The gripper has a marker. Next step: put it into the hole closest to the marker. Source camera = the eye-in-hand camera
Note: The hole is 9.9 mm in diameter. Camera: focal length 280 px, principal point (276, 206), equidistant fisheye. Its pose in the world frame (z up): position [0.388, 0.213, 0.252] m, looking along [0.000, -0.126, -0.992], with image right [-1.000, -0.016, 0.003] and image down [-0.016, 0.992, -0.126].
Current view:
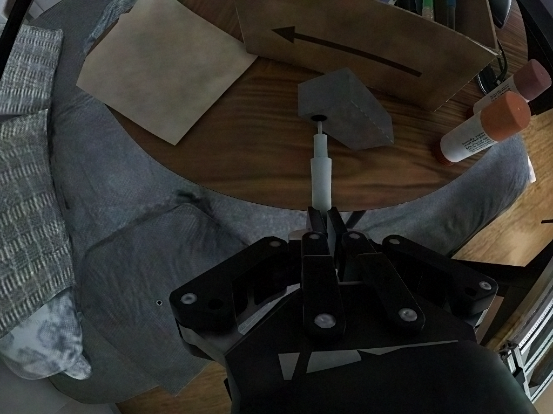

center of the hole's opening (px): (318, 118)
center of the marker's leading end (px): (319, 120)
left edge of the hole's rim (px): (311, 118)
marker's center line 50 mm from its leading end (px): (321, 199)
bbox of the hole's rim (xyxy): [311, 114, 326, 121]
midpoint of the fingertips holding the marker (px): (320, 220)
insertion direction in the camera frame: [0.02, -0.99, 0.13]
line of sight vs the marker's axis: 69.8°
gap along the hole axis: 1.0 mm
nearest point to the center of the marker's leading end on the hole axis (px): (319, 119)
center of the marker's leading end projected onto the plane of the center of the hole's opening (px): (319, 119)

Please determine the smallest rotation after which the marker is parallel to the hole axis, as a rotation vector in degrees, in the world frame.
[5, 0, -1]

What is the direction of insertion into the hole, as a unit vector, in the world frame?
[0.00, -1.00, 0.00]

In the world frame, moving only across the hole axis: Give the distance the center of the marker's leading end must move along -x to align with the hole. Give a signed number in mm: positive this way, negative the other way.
-0.7

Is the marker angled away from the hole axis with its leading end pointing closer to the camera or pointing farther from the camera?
closer

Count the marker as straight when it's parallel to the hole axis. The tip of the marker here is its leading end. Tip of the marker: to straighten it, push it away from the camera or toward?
Away

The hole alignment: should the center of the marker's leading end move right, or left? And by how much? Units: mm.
left, 0.4 mm
